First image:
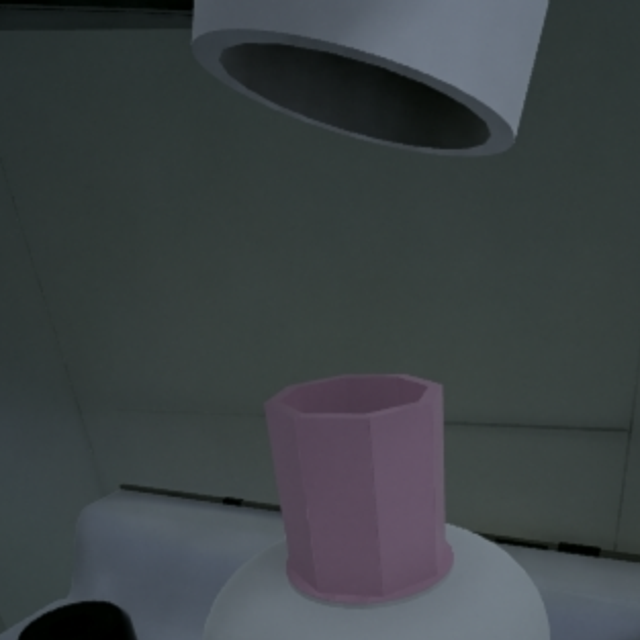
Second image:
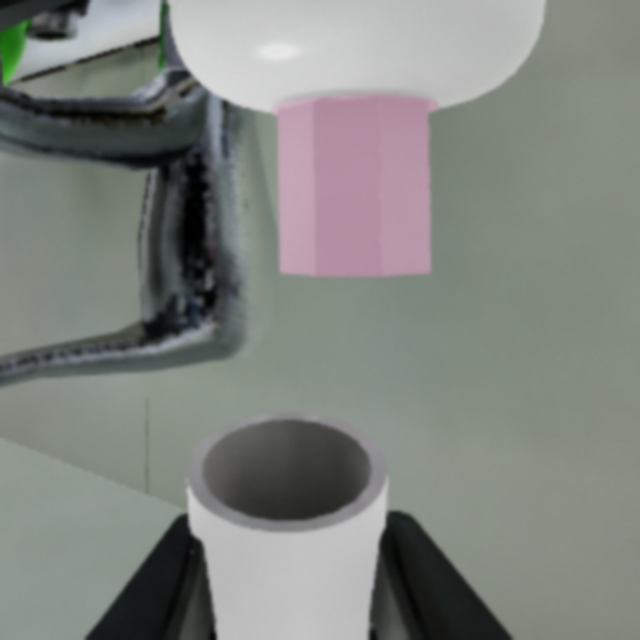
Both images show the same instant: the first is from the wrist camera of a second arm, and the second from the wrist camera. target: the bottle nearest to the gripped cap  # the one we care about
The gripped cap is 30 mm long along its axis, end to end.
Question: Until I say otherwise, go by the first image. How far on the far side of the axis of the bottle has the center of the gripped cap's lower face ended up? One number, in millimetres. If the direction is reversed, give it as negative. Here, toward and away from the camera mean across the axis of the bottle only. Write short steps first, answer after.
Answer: The first image: leading end at [359, 104], bottle at [353, 393]
The second image: leading end at [286, 464], bottle at [357, 271]
Let g be the gap along the axis, d the offset away from the first image's camera, and s the offset to the right in the first image
s ≈ 2.6 mm
In the first image it looks 20.3 mm out along the axis: 0.97 g + 0.23 d = 20.3
In the second image it looks -8.7 mm across the axis (right is positive): 0.91 d - 0.41 s = -8.7
Solving: g = 22.9 mm, d = -8.4 mm
Answer: -8.4

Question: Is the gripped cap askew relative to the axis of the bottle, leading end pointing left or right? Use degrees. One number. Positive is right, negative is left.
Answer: -16

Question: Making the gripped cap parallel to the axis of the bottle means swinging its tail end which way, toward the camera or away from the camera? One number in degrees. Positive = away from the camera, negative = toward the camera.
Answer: -5
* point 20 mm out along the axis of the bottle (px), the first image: [331, 161]
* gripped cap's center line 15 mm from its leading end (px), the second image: [288, 569]
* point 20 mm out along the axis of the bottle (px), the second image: [360, 439]
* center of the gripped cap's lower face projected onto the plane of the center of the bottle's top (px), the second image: [283, 272]
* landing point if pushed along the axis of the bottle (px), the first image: [381, 413]
